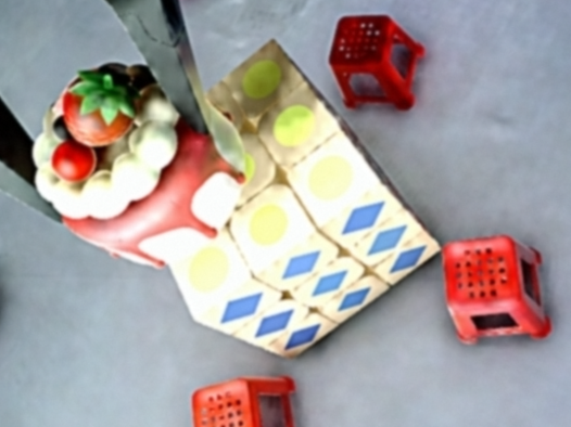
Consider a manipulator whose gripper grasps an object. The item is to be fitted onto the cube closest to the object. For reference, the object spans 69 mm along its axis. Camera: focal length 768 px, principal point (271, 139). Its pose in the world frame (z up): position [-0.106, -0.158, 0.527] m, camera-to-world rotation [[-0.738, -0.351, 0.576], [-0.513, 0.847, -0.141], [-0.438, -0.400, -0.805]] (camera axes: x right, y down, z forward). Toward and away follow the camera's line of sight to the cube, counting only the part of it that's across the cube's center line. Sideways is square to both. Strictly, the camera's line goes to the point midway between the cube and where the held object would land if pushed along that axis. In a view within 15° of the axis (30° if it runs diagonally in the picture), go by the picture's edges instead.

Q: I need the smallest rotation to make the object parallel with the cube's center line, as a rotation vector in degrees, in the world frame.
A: [0, 0, 0]

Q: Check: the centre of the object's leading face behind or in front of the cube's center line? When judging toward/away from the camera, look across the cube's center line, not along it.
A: behind

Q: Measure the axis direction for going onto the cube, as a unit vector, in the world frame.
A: [0.00, 0.00, -1.00]

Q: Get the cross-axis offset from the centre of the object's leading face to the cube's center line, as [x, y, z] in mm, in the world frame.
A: [-7.6, -17.8, 0.0]

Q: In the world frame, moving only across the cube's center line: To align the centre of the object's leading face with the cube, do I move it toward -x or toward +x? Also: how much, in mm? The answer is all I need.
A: -x, 8 mm

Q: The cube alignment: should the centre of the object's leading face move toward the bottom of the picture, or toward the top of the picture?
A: up

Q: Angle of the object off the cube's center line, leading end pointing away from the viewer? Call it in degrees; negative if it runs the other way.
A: 0
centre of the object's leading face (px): (169, 179)
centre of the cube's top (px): (236, 169)
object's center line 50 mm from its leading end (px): (87, 125)
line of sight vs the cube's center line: 37°
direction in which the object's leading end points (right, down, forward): [0.44, 0.40, 0.80]
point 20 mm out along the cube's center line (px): (212, 150)
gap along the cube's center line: 23 mm
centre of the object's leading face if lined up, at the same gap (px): (207, 147)
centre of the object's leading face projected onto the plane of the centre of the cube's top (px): (200, 199)
